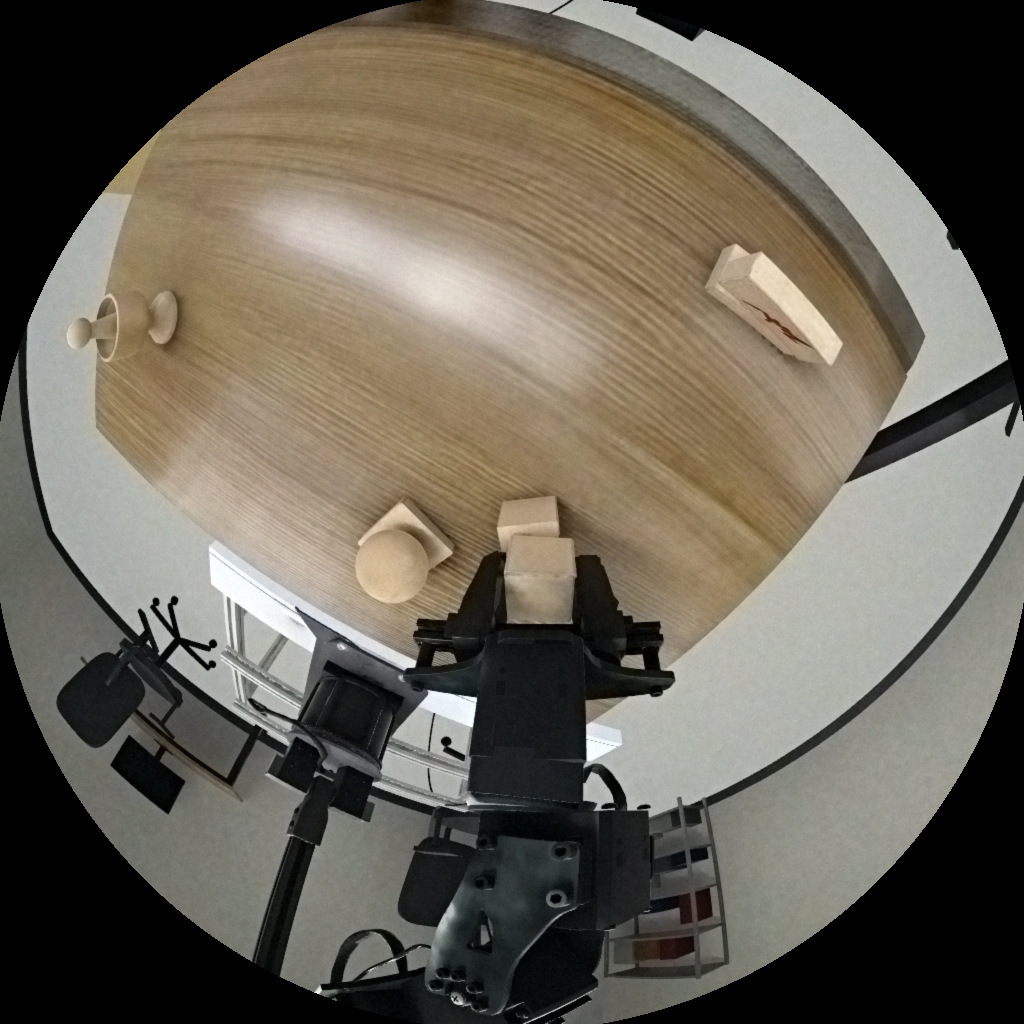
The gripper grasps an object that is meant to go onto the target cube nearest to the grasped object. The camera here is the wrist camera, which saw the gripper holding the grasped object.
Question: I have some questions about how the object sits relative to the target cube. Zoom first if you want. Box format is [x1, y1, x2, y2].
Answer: [490, 470, 640, 620]
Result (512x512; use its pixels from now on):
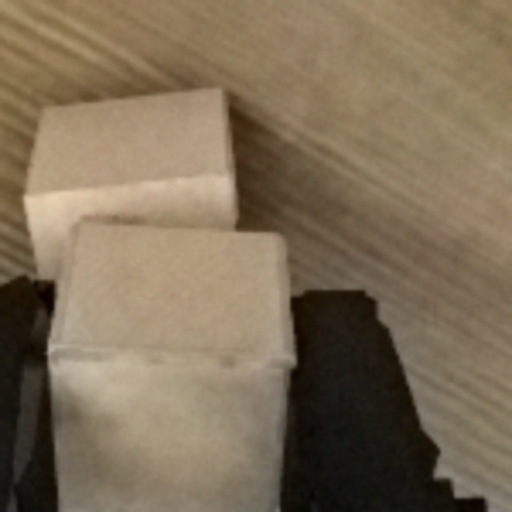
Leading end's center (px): [173, 313]
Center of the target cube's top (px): [139, 269]
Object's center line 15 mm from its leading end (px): [171, 377]
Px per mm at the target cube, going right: 6.8
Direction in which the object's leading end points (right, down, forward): [0.09, -0.48, 0.87]
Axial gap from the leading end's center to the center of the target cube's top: 2 mm
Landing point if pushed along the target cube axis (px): [173, 305]
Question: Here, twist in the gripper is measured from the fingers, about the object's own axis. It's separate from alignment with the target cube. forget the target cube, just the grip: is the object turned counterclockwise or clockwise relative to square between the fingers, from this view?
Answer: clockwise
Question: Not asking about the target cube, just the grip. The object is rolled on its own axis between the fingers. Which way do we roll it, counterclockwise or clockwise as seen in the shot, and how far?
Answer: Counterclockwise, 4°
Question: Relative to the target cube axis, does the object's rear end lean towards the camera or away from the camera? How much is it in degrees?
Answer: 1 degree away
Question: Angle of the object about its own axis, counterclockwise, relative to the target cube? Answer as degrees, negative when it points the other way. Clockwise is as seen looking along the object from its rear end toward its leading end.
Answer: -11
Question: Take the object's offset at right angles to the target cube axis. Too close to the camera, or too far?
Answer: Too far.
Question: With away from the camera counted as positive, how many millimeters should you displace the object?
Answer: -6 mm
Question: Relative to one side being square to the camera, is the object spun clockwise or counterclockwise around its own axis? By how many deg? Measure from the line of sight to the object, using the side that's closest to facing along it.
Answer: 2 degrees clockwise
